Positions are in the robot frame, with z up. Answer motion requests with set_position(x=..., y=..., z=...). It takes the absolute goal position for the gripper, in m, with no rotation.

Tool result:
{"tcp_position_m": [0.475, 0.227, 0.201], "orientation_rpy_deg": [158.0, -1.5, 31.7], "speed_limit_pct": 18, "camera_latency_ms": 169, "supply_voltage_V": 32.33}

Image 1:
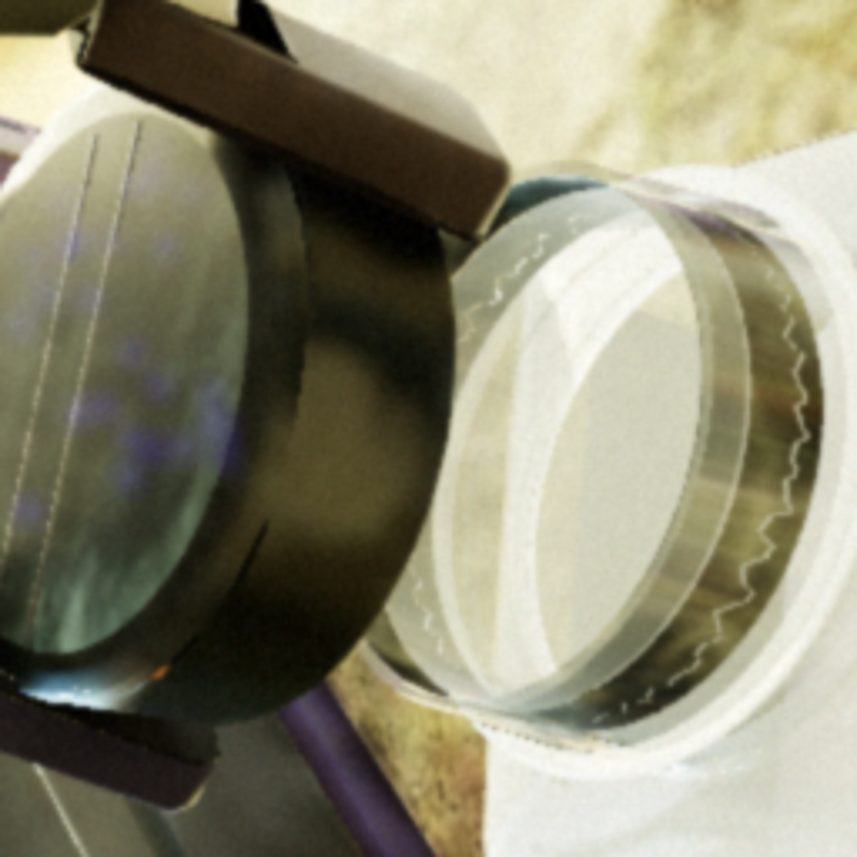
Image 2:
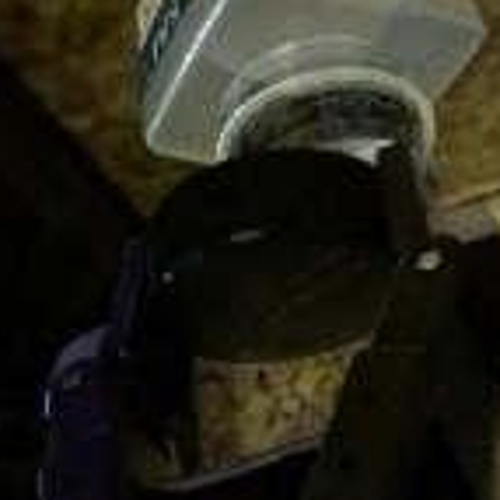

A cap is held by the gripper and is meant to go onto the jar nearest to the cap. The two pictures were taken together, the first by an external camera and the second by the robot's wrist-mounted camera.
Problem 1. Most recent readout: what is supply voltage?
32.33 V

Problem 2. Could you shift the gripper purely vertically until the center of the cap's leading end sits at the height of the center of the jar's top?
set_position(x=0.475, y=0.227, z=0.189)
